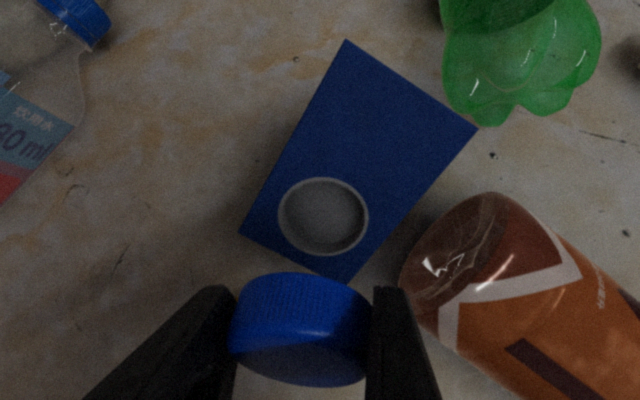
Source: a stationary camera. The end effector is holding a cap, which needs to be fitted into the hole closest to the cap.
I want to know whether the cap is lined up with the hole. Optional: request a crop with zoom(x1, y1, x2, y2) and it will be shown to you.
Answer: zoom(90, 10, 480, 400)
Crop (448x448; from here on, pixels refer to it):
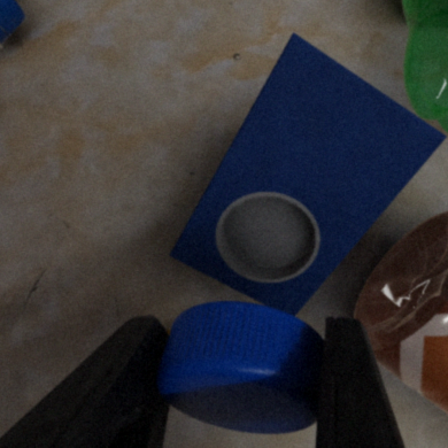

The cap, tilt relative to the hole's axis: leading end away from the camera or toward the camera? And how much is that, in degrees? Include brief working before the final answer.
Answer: If it were straight, the cap would be seen about 46° from end-on
It's seen about 64° from end-on
Its tail end leans 64 - 46 = 18° away from the camera, so its leading end points toward the camera
Final answer: Toward, 18 degrees

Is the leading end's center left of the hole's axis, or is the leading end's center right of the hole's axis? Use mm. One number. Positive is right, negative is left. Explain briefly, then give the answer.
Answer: Leading end at [248, 345], hole at [267, 240]
Gap along the axis ≈ 48.0 mm
Pushed straight in, it lands at [265, 227]
Its miss has a component of 3.6 px left
Scale that way ≈ 3.19 px/mm
Offset = 3.6 / 3.19 = 1.1 mm
Final answer: -1.1

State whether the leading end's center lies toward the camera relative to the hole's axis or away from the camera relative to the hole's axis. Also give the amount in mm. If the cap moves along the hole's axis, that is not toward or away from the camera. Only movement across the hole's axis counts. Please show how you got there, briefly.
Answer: Leading end at [248, 345], hole at [267, 240]
Gap along the axis ≈ 48.0 mm
Pushed straight in, it lands at [265, 227]
Its miss has a component of 12.1 px toward the camera
Scale that way ≈ 2.79 px/mm
Offset = 12.1 / 2.79 = 4.3 mm
Final answer: Toward, 4.3 mm

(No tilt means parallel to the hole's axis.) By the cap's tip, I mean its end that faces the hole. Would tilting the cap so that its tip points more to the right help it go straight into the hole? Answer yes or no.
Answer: no

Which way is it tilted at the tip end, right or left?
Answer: right
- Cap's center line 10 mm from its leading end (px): [238, 400]
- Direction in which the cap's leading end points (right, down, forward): [0.14, -0.68, 0.72]
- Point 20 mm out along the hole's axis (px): [262, 277]
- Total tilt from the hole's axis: 17 degrees
